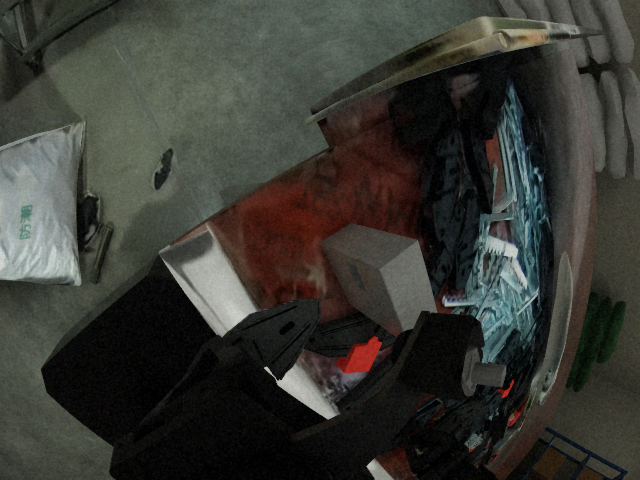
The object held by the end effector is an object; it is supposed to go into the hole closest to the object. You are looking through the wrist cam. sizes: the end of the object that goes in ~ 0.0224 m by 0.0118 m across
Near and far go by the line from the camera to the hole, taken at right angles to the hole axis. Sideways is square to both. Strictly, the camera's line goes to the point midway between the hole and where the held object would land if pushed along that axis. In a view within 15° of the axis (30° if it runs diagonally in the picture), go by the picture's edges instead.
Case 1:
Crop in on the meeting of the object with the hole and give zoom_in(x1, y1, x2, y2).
zoom_in(230, 190, 410, 370)
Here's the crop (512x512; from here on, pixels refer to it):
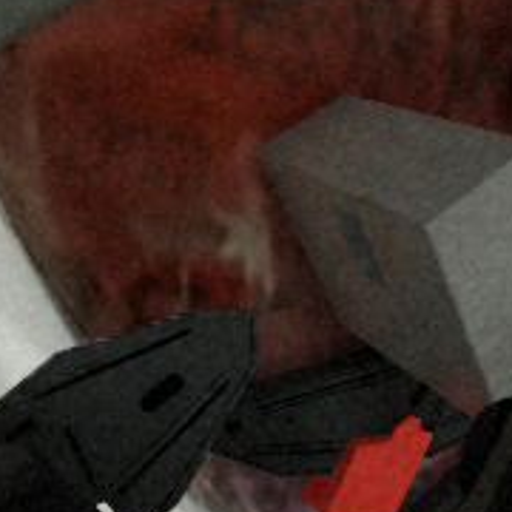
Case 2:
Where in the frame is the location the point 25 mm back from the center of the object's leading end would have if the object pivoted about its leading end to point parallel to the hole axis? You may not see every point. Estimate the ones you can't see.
(162,372)
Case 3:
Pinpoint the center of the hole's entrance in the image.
(359,246)
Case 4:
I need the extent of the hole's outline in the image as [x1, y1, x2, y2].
[329, 202, 389, 290]
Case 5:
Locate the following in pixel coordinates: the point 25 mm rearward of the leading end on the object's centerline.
(172,382)
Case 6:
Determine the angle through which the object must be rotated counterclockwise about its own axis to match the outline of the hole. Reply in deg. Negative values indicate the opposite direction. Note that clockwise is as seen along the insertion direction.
-21
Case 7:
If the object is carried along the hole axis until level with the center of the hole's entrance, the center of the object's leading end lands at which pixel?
(350,243)
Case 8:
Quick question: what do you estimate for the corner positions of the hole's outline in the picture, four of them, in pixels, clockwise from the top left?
(329,202), (356,215), (389,290), (362,274)
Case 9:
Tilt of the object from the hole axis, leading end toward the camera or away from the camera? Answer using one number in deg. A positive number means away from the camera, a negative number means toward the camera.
8
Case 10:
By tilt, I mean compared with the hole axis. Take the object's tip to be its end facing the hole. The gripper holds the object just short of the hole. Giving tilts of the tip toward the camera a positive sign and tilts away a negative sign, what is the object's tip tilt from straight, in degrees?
-8°
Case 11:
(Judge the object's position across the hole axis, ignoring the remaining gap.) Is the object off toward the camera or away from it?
away
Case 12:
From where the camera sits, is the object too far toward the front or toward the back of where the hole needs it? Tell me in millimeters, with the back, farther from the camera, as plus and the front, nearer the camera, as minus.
+4.4 mm
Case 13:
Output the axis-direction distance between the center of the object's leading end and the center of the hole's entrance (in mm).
31.5 mm
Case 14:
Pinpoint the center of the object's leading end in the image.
(248,314)
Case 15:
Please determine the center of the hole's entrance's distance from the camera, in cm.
19.8 cm
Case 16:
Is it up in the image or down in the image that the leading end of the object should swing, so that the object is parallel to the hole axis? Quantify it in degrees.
Down, 7°
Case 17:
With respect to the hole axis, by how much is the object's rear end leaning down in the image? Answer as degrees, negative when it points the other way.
7
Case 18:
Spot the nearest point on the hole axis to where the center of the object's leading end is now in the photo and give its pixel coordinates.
(255,319)
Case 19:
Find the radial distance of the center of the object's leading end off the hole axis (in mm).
4.8 mm
